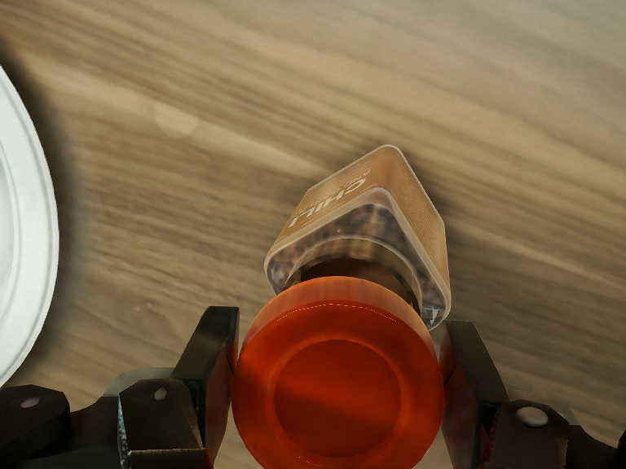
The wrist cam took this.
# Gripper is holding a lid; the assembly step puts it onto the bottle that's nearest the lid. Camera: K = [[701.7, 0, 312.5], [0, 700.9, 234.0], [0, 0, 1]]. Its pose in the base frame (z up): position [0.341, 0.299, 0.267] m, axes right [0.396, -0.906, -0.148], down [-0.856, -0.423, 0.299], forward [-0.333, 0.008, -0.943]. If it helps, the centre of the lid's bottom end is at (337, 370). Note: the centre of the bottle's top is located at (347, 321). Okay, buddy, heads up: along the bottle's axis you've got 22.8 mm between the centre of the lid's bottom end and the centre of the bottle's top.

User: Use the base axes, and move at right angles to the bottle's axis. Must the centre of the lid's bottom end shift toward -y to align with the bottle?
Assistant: no
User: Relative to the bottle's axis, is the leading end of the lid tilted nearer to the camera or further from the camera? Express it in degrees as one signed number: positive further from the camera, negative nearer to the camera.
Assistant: 6.0
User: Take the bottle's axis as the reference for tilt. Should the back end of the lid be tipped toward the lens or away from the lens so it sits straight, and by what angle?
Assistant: Away from the lens, 6.0°
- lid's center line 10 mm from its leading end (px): (337, 389)
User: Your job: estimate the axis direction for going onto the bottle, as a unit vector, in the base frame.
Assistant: [0.00, 0.00, -1.00]
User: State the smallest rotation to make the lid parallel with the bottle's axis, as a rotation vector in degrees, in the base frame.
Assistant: [-4, -7, 0]
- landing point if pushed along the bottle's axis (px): (347, 327)
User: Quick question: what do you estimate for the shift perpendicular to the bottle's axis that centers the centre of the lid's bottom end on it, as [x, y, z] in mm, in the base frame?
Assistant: [1.6, 0.8, 0.0]
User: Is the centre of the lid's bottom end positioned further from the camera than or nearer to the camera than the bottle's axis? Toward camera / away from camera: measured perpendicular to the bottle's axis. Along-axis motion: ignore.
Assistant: further
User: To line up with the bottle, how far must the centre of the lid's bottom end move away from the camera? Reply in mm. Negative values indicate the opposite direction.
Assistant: -1.7
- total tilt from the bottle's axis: 7.8 deg
